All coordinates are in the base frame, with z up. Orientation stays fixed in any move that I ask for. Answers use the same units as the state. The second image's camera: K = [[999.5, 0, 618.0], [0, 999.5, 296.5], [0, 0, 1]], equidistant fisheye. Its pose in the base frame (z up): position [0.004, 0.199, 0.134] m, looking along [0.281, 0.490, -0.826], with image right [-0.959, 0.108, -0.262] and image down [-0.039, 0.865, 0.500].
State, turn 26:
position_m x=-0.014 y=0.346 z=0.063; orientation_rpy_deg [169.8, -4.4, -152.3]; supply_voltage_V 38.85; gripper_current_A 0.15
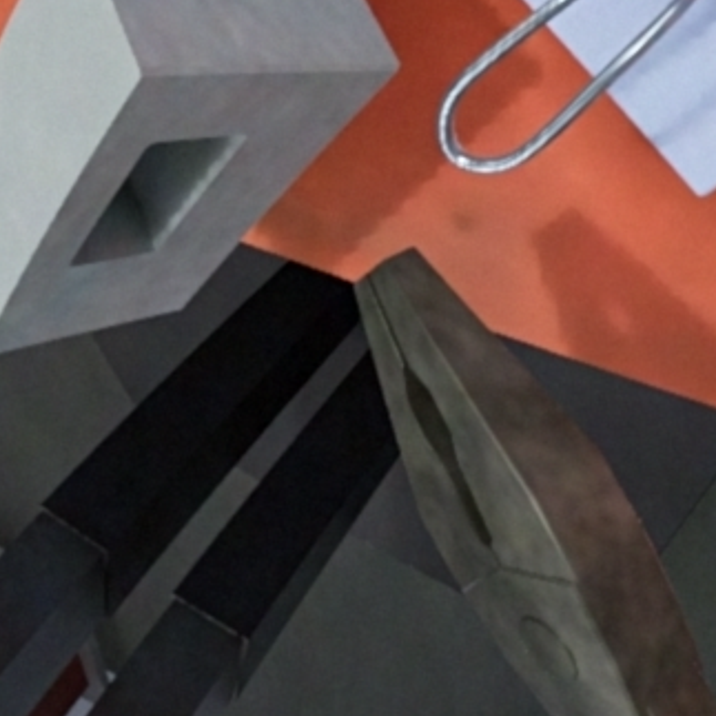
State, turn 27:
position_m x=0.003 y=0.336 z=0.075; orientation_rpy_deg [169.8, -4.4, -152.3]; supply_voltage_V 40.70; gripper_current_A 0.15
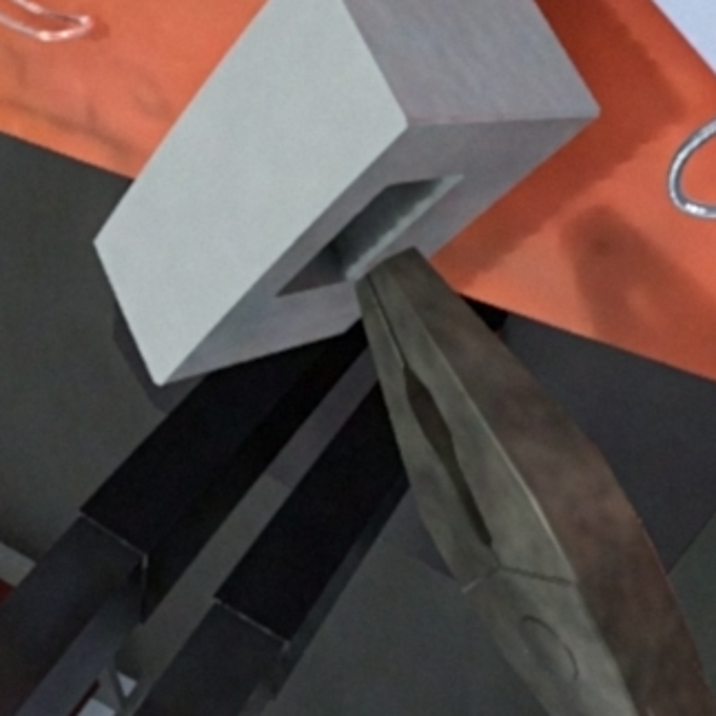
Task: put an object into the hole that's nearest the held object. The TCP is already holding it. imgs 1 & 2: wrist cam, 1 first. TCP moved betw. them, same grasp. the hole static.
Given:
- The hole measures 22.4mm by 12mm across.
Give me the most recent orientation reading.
[169.8, -4.4, -152.3]
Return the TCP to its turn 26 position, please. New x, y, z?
x=-0.014 y=0.346 z=0.063
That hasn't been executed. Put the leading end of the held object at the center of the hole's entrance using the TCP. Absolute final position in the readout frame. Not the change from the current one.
x=0.005 y=0.333 z=0.074
